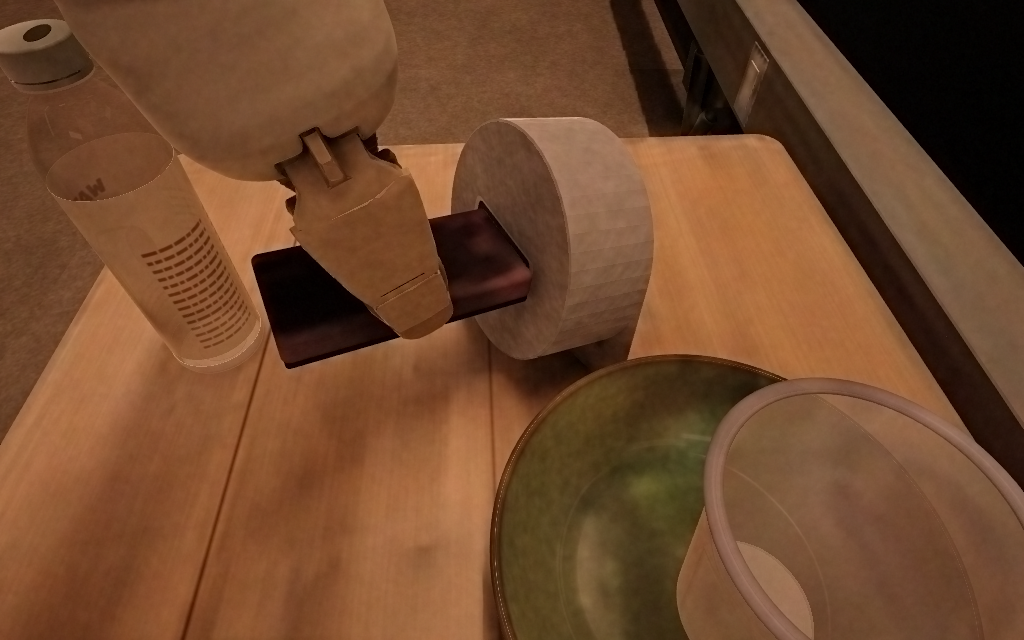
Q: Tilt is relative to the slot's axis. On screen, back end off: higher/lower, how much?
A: Lower, 5°

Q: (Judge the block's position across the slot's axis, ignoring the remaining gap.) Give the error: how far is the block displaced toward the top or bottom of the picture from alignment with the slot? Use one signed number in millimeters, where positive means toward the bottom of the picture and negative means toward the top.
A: +4.9 mm

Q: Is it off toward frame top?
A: No

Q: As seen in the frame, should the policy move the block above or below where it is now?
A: Above

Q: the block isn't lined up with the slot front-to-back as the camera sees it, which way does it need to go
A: back, away from the camera

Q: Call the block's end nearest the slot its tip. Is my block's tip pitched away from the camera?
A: No.
